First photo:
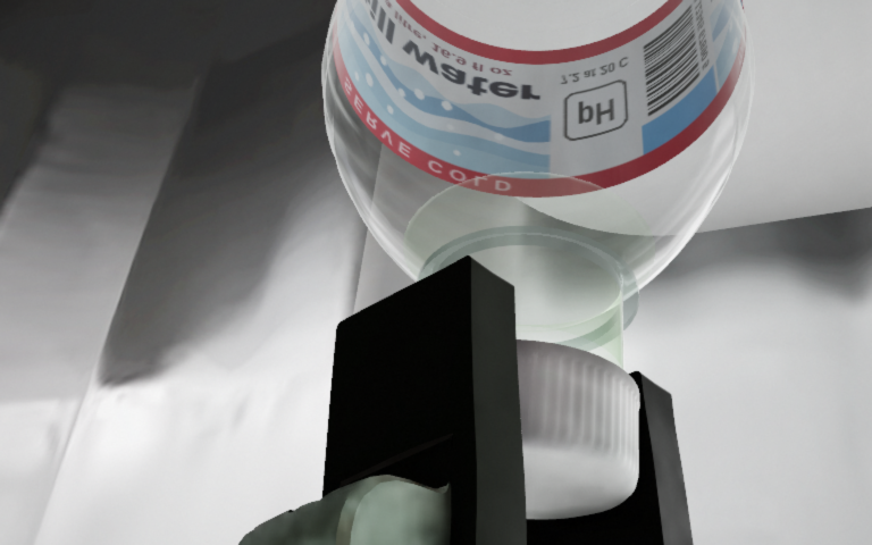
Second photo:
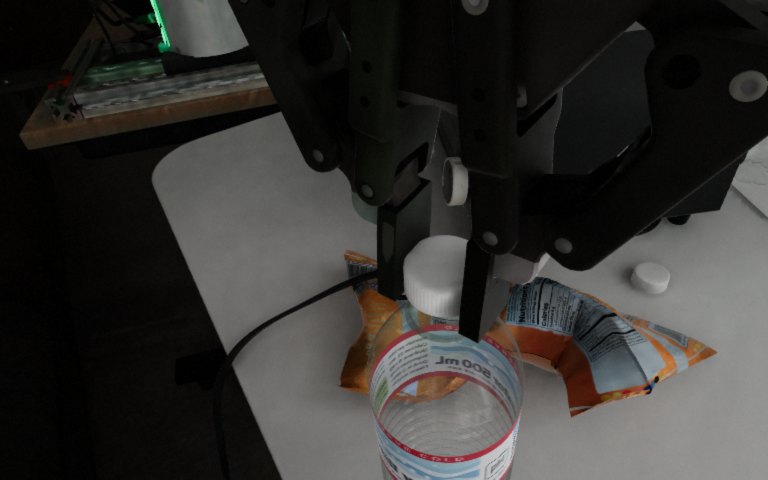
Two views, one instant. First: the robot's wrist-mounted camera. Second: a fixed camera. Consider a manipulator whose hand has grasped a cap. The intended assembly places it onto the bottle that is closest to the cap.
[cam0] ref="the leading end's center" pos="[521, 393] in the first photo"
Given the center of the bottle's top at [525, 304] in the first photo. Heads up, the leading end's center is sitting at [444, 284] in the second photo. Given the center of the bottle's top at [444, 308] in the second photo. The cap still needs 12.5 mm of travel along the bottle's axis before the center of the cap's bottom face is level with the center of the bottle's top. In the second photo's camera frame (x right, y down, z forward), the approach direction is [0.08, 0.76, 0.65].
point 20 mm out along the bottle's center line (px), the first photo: [519, 450]
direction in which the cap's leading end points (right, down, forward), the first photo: [0.10, -0.85, 0.52]
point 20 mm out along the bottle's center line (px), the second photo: [443, 267]
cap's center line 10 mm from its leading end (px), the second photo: [444, 264]
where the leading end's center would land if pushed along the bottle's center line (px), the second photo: [444, 309]
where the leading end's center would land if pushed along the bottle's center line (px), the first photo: [525, 306]
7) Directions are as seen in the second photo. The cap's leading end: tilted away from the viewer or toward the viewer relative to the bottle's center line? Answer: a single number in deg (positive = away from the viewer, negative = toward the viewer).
4
